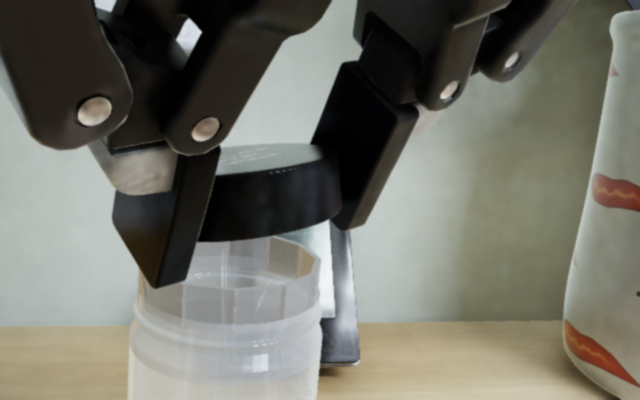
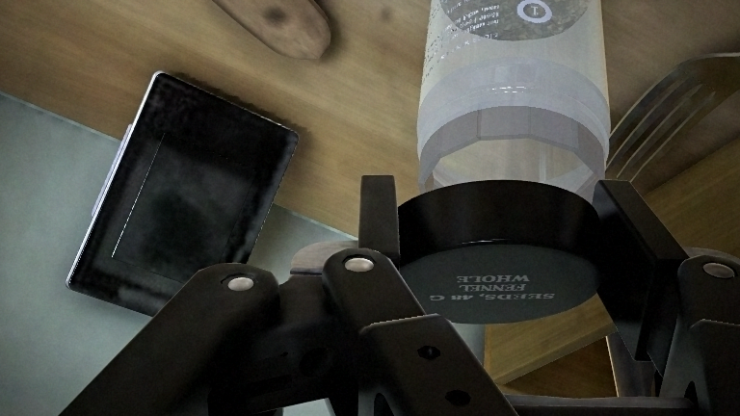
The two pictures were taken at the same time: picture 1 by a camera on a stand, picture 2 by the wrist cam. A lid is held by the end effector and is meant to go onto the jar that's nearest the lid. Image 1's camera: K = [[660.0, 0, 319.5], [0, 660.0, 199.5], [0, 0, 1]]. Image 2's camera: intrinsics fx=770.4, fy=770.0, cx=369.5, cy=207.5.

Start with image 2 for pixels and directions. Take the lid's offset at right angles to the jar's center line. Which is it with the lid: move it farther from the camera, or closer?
Move it closer to the camera, 2.4 mm.
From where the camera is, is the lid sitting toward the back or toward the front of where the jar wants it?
back
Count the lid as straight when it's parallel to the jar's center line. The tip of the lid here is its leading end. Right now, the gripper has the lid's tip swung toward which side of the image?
Left
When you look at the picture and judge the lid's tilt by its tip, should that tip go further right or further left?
The tip should go further right.
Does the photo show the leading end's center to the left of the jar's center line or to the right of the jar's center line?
Left
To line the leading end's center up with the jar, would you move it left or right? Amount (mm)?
Right, 4.6 mm
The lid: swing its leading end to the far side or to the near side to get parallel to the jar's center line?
Far side
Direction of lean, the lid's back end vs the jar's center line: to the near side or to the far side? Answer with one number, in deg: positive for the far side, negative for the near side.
8.4
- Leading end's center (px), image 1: x=242, y=214
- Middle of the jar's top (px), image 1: x=232, y=256
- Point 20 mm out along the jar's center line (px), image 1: x=237, y=171
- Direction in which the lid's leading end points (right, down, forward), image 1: [0.08, 0.97, 0.21]
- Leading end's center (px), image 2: x=488, y=232
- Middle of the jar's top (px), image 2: x=510, y=194
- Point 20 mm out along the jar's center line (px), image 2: x=509, y=271
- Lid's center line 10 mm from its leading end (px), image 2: x=491, y=274
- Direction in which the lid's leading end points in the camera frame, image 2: [0.01, -0.89, 0.46]
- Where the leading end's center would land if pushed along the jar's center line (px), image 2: x=489, y=200
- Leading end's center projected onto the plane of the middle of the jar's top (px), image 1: x=240, y=249
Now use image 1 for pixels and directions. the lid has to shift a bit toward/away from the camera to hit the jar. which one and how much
toward, 4.9 mm
